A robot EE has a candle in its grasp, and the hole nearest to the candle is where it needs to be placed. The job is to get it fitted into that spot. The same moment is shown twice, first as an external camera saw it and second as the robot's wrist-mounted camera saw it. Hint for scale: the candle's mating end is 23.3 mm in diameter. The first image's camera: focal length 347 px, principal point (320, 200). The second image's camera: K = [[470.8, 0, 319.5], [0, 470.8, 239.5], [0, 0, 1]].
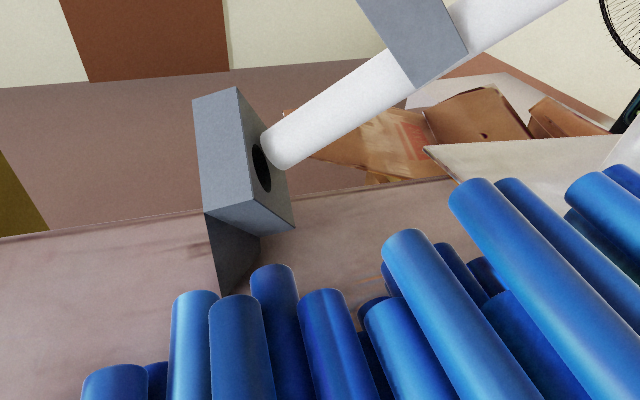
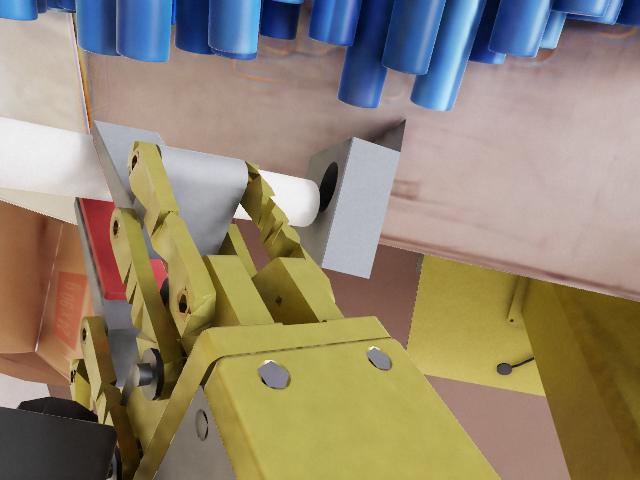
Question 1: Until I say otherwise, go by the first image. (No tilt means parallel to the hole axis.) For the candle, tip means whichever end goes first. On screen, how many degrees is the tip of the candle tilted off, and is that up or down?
14°, down
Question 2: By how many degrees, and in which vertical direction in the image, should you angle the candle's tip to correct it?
14° up
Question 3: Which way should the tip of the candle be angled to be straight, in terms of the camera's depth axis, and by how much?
Toward the camera, 14°
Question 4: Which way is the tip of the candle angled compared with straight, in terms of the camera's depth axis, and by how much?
Away from the camera, 14°
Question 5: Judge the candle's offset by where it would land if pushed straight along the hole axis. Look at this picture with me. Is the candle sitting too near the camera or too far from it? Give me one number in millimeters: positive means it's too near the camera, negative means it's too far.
-8.9 mm
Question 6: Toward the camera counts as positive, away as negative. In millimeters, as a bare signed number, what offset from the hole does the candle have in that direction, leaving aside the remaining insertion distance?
-8.9
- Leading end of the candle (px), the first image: (273, 151)
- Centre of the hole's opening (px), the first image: (262, 168)
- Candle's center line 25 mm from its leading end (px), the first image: (311, 128)
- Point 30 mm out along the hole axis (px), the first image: (317, 152)
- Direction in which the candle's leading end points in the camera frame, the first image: [-0.81, 0.43, 0.39]
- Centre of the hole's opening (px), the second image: (327, 187)
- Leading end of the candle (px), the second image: (307, 203)
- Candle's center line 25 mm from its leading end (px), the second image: (263, 196)
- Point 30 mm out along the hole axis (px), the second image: (268, 170)
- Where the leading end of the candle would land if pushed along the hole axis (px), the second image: (319, 207)
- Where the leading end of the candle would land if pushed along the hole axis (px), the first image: (262, 155)
